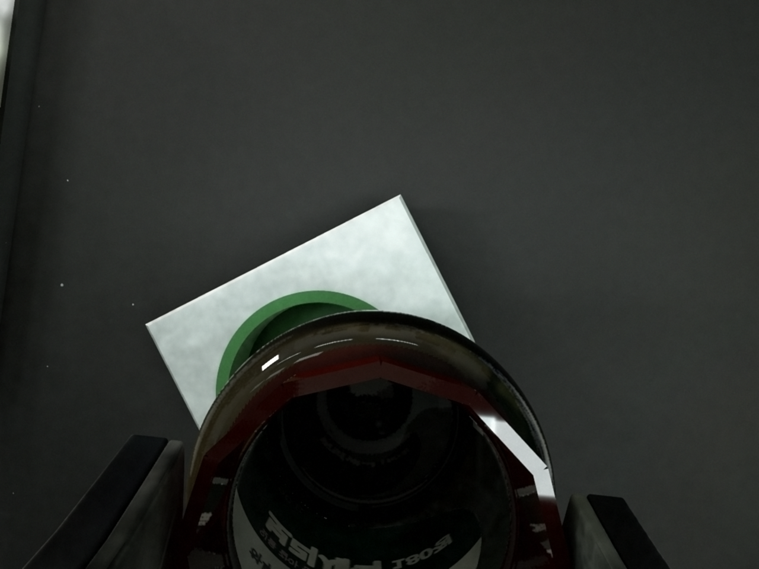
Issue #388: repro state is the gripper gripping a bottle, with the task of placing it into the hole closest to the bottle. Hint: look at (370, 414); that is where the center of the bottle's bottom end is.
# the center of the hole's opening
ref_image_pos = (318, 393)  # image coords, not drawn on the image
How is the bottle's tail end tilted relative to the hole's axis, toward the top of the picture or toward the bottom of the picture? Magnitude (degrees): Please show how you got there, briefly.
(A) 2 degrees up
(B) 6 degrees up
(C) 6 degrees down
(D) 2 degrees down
Leading end at (370, 414)
50 mm back along its center line: (370, 448)
If it were straight, that would be at (362, 468)
The difference has a component of 20.5 px toward the top of the picture
At about 4.2 px/mm, that's 20.5 / 4.2 = 4.9 mm
Its tail end leans asin(4.9 / 50) = 6° that way, so its leading end points toward the bottom of the picture
Answer: B
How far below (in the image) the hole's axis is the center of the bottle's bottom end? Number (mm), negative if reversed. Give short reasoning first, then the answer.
Leading end at (370, 414), hole at (318, 393)
Gap along the axis ≈ 14.6 mm
Pushed straight in, it lands at (371, 403)
Its miss has a component of 9.6 px toward the bottom of the picture
Scale that way ≈ 2.8 px/mm
Offset = 9.6 / 2.8 = 3.4 mm
Answer: 3.4
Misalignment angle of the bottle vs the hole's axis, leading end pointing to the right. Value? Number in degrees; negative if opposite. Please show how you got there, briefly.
Leading end at (370, 414)
50 mm back along its center line: (370, 448)
If it were straight, that would be at (362, 468)
The difference has a component of 8.6 px to the right
At about 4.23 px/mm, that's 8.6 / 4.23 = 2.0 mm
Its tail end leans asin(2.0 / 50) = 2° that way, so its leading end points to the left
Answer: -2
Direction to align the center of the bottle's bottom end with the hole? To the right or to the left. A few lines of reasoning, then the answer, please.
Leading end at (370, 414), hole at (318, 393)
Gap along the axis ≈ 14.6 mm
Pushed straight in, it lands at (371, 403)
Its miss has a component of 53.4 px to the right
Scale that way ≈ 2.81 px/mm
Offset = 53.4 / 2.81 = 19.0 mm
Answer: left
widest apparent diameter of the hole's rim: 183 px
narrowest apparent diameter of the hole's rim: 180 px
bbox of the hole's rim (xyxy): [227, 302, 409, 484]
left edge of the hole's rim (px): (227, 393)
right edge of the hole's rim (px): (410, 394)
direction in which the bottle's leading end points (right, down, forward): [-0.02, 0.08, 1.00]
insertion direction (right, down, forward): [0.02, -0.02, 1.00]
